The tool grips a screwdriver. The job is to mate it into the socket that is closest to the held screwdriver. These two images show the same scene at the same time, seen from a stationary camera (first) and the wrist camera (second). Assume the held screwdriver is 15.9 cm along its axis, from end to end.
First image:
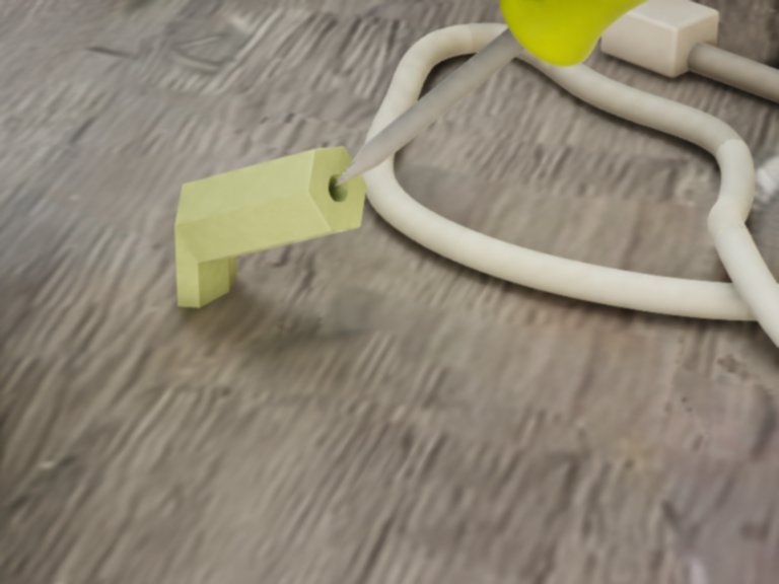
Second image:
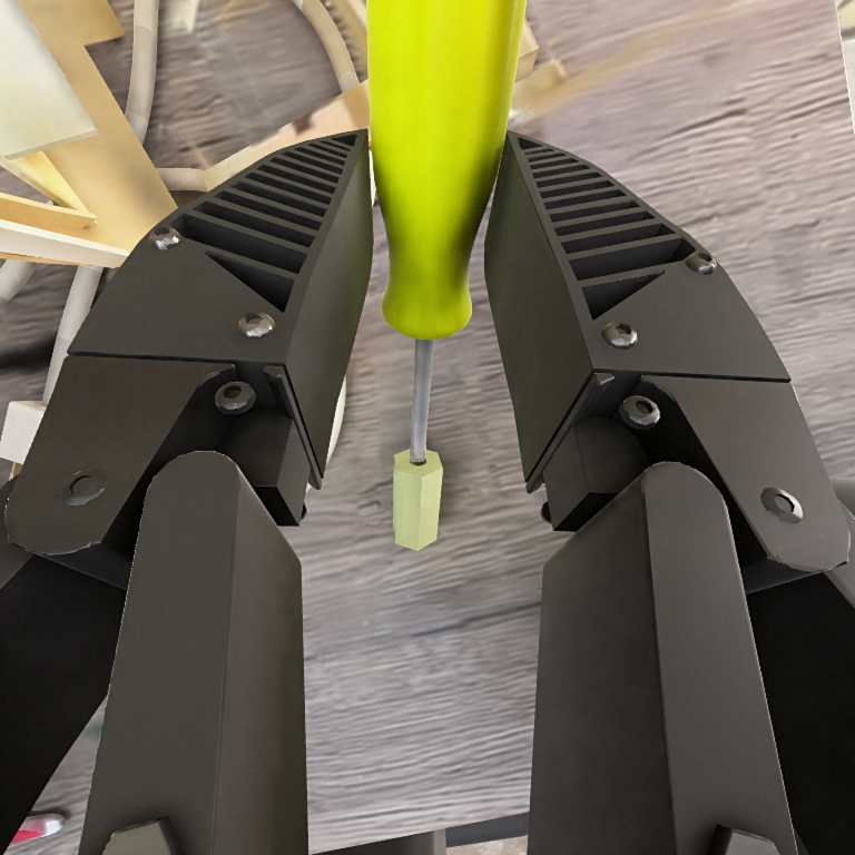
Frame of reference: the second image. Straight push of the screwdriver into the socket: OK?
Not yet. Tilt the screwdriver's back end 19.1° away from the viewer, pivoting on its leading end. Move the screwdriver 1.6 mm away from the viewer. Then guide it straight in.
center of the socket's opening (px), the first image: (338, 188)
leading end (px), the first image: (340, 180)
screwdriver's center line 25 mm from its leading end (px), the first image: (406, 126)
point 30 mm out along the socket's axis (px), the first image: (441, 162)
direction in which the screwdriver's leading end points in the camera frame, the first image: [-0.60, 0.44, 0.67]
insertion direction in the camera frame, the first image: [-0.78, 0.17, 0.61]
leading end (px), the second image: (417, 461)
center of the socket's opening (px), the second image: (418, 461)
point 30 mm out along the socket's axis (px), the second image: (421, 397)
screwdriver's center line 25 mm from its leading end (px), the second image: (419, 422)
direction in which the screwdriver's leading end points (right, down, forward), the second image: [-0.06, 0.63, 0.77]
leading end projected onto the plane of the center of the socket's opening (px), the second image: (417, 463)
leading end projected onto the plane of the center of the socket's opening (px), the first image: (335, 181)
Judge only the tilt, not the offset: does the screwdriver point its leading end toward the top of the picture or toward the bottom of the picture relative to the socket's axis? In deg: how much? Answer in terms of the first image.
down, 18.3°
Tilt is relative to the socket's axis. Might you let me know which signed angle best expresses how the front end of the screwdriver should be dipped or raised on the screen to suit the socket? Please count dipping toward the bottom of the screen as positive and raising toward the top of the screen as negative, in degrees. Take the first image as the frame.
-18.3°
